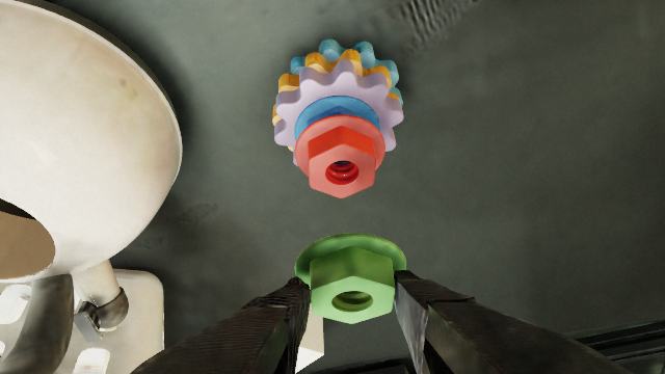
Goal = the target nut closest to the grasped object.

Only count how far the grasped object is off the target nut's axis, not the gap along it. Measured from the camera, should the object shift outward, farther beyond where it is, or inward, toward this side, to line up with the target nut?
Inward

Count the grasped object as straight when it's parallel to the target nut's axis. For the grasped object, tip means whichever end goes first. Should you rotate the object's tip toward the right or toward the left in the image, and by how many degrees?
Toward the left, 2°

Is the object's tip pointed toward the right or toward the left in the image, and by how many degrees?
Toward the right, 2°
